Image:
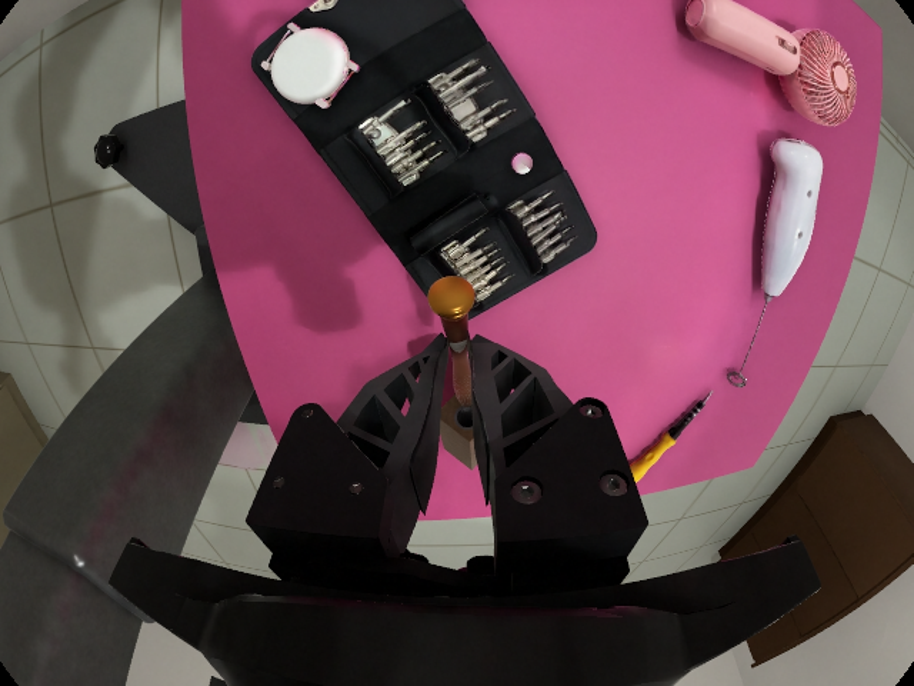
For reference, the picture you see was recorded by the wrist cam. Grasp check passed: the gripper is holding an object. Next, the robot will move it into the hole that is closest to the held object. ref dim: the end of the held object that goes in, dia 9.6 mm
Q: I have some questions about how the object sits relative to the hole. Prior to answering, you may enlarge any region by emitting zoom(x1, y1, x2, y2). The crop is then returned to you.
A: zoom(360, 340, 510, 490)
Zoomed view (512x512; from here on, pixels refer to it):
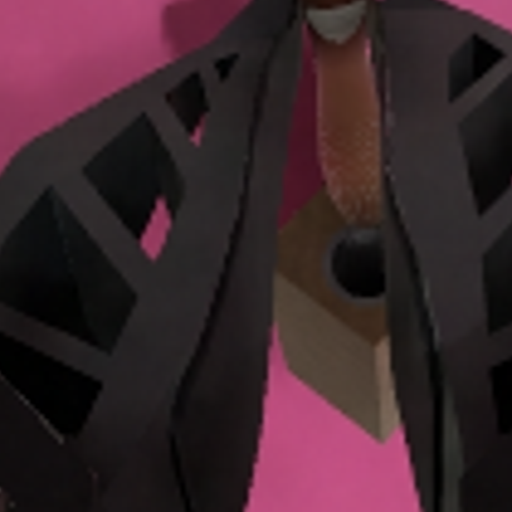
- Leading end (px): [363, 211]
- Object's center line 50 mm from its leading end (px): [342, 69]
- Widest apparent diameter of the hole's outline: 74 px
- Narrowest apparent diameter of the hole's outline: 68 px
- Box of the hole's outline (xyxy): [330, 229, 405, 297]
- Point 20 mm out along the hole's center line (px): [364, 209]
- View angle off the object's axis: 19°
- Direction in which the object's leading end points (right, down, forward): [0.07, 0.46, 0.88]
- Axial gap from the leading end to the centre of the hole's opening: 0.9 cm
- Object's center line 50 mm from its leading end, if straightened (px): [350, 32]
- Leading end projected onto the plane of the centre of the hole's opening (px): [365, 235]
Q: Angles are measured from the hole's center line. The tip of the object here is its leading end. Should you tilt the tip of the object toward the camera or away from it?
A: toward
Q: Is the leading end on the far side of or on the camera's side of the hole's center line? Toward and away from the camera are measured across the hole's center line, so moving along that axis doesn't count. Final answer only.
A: Far side
